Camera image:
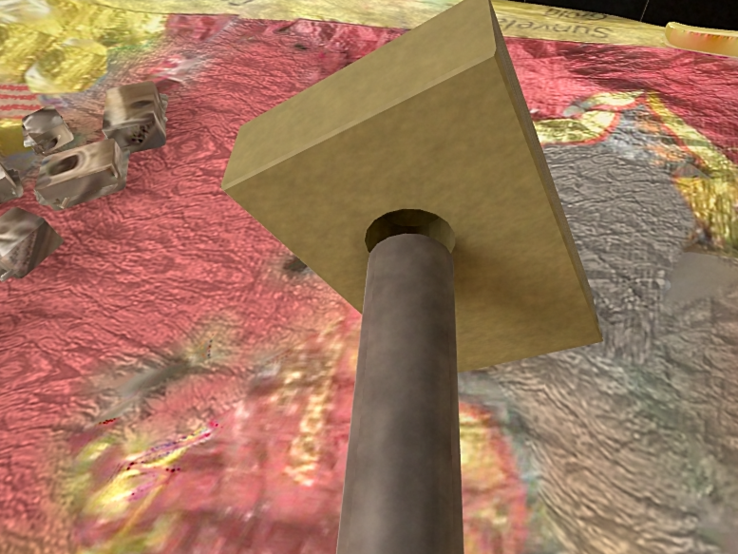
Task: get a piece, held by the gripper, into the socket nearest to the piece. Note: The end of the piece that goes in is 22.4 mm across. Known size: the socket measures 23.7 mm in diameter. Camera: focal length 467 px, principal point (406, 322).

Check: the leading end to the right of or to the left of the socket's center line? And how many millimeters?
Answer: 0 mm
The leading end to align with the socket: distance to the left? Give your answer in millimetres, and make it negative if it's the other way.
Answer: 0
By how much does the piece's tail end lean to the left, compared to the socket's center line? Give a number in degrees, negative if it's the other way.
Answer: 1.0
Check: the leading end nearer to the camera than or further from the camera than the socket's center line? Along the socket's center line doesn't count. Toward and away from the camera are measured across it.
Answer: Further
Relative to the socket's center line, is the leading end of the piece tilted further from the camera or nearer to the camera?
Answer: Further
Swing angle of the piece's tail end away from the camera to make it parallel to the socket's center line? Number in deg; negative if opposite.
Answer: 3.5
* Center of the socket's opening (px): (410, 242)
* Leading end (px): (410, 265)
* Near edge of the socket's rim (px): (410, 208)
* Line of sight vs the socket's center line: 47.9°
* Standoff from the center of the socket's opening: 5 mm
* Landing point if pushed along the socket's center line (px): (410, 250)
